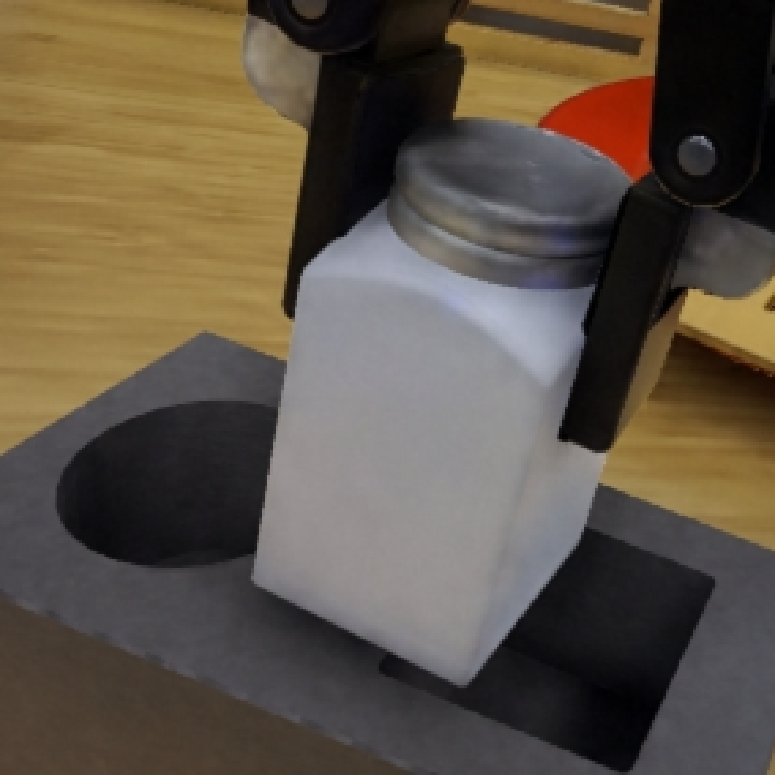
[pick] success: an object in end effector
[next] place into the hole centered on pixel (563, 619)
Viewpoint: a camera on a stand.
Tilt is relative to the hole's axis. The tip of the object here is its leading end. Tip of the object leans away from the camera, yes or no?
No

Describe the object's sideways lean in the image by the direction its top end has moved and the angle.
Right, 4.1°

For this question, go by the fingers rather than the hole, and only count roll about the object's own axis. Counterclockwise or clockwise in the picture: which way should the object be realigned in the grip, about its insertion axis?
counterclockwise

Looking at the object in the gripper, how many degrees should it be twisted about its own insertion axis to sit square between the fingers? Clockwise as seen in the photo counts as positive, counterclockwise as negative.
-2.3°

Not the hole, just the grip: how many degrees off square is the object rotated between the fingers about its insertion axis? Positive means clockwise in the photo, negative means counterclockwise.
2.3°

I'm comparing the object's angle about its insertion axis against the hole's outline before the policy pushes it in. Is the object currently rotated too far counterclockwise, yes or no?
No.

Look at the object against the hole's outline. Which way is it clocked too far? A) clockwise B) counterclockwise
A

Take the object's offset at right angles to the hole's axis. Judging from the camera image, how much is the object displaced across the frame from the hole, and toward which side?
20.8 mm toward the left

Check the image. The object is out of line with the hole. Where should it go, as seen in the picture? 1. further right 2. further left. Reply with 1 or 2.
1

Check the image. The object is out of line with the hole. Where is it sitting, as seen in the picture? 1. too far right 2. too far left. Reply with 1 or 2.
2

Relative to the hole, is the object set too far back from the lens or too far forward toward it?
Too far back from the lens, 6.7 mm.
